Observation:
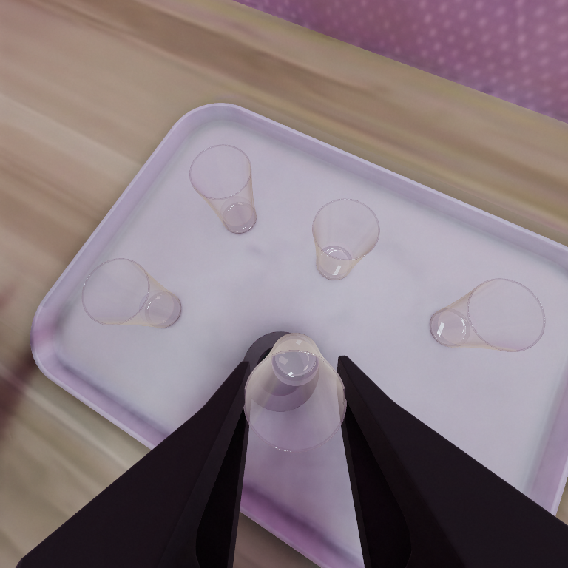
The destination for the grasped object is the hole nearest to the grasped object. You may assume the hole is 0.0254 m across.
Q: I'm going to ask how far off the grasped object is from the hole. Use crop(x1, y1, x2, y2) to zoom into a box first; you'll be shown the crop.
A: crop(180, 270, 350, 440)
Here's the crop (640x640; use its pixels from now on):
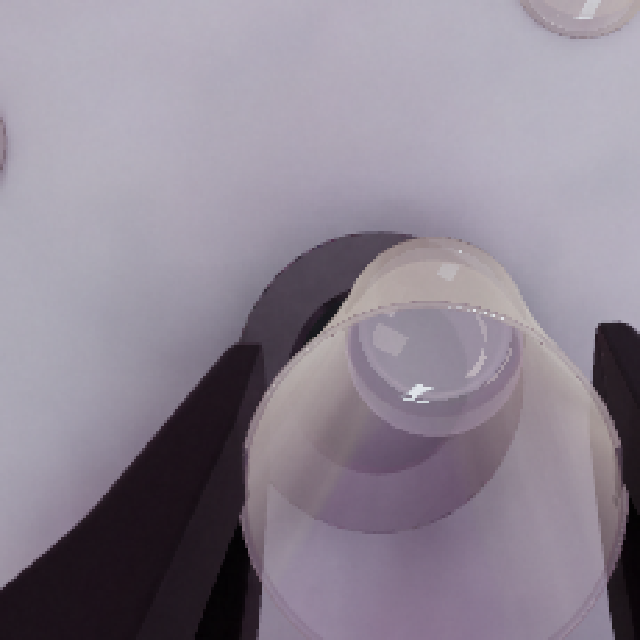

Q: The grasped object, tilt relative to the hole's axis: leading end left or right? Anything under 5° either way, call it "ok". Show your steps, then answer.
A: Leading end at (435, 323)
50 mm back along its center line: (429, 473)
If it were straight, that would be at (427, 309)
The difference has a component of 0.3 px right
At about 11.16 px/mm, that's 0.3 / 11.16 = 0.0 mm
Its rear end leans asin(0.0 / 50) = 0° that way
Answer: ok

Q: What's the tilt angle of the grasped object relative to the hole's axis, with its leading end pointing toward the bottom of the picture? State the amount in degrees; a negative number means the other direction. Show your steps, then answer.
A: Leading end at (435, 323)
50 mm back along its center line: (429, 473)
If it were straight, that would be at (427, 309)
The difference has a component of 164.6 px toward the bottom of the picture
At about 11.63 px/mm, that's 164.6 / 11.63 = 14.2 mm
Its rear end leans asin(14.2 / 50) = 16° that way, so its leading end points toward the top of the picture
Answer: -16

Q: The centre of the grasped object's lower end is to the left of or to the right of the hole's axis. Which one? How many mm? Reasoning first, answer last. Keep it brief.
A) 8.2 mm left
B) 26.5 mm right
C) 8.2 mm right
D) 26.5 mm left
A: Leading end at (435, 323), hole at (377, 377)
Gap along the axis ≈ 9.2 mm
Pushed straight in, it lands at (436, 325)
Its miss has a component of 58.5 px right
Scale that way ≈ 7.13 px/mm
Offset = 58.5 / 7.13 = 8.2 mm
Answer: C

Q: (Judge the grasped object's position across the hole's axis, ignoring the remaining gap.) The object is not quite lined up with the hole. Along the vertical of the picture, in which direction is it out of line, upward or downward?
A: Upward

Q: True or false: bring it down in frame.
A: True

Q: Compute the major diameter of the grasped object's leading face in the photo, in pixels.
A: 180 px

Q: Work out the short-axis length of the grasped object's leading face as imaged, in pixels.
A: 176 px

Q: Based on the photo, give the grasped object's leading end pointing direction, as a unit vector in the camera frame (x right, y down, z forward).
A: [0.05, -0.03, 1.00]

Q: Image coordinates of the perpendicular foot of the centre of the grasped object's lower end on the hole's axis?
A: (373, 379)
